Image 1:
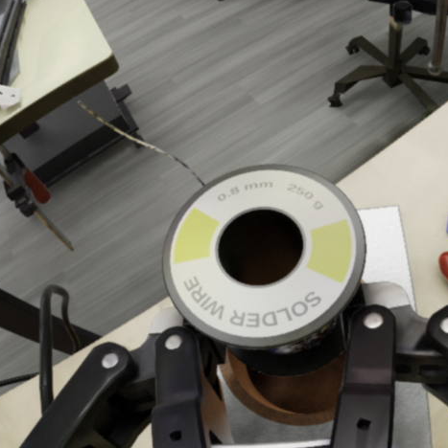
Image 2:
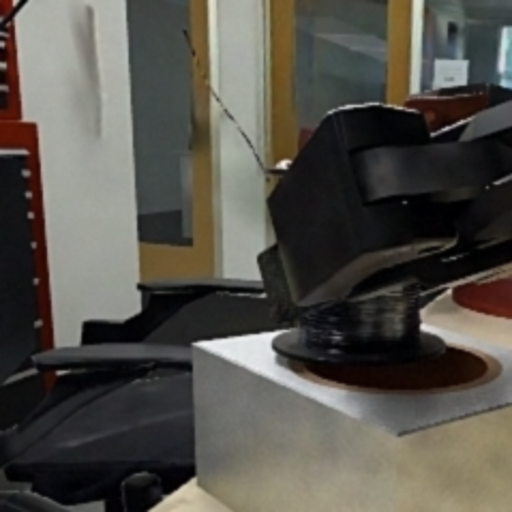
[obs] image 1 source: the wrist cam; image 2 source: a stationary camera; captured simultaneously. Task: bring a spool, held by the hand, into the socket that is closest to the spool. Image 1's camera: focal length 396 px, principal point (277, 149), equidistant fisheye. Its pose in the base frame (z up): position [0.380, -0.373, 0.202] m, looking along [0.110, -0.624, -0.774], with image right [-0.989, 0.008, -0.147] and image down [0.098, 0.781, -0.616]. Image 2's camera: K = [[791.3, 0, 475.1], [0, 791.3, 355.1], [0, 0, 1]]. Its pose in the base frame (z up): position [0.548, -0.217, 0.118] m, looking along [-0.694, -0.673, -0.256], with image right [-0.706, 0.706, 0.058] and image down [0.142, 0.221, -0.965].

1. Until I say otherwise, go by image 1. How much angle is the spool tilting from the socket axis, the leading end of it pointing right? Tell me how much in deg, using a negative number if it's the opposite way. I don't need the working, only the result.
0
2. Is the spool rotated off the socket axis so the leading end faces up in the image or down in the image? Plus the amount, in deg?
Down, 2 deg
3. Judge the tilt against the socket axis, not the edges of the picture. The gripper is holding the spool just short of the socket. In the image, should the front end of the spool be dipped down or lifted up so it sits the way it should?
up
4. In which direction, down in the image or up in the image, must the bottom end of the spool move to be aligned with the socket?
Down
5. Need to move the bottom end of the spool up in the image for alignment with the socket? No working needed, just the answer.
No
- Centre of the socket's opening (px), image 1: (302, 339)
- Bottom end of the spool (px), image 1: (287, 307)
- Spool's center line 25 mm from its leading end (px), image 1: (278, 285)
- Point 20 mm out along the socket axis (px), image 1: (296, 329)
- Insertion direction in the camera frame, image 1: [0.15, 0.62, 0.77]
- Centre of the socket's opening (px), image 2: (396, 362)
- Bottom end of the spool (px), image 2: (359, 346)
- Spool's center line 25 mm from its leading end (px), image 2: (360, 268)
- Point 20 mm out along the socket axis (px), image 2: (398, 299)
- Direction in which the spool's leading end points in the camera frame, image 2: [-0.04, 0.97, 0.23]
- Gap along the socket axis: 0.0031 m
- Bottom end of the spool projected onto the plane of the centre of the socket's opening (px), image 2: (359, 355)
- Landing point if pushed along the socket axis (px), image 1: (288, 309)
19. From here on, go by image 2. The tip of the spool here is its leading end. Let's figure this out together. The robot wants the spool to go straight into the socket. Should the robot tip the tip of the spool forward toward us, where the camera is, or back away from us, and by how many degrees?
Back away from us, 2 degrees.
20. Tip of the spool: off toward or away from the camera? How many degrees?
Toward, 2°
